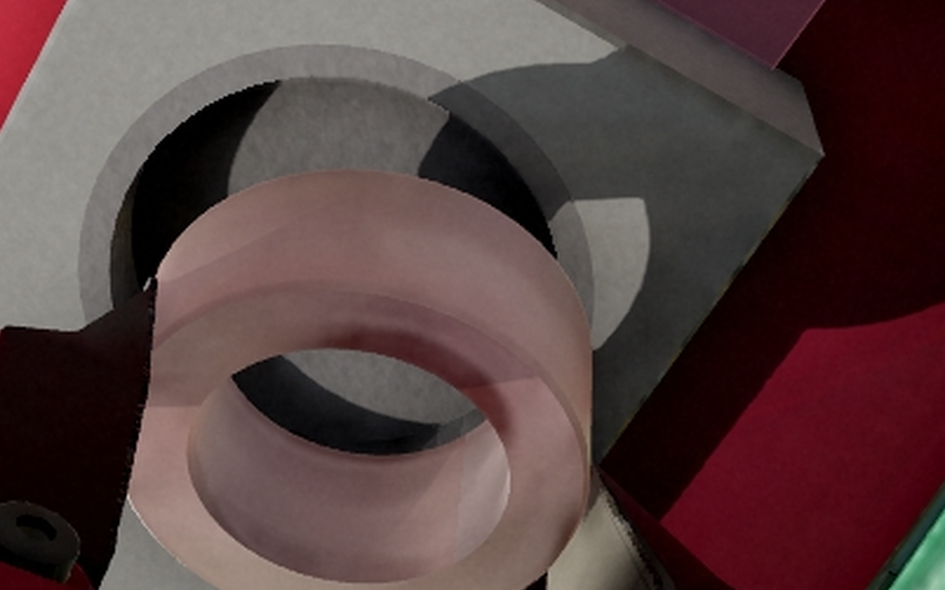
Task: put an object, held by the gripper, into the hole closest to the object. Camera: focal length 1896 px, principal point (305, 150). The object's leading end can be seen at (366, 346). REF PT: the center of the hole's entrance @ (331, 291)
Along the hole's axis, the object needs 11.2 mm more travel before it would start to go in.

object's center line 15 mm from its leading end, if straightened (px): (347, 424)
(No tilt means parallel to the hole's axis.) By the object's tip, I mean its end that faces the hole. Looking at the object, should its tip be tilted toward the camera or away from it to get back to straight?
away
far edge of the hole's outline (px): (281, 480)
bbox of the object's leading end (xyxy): [148, 165, 592, 504]
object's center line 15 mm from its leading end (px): (348, 458)
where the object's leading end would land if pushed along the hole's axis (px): (379, 295)
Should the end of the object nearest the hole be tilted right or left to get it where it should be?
right
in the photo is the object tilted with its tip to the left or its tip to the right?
left
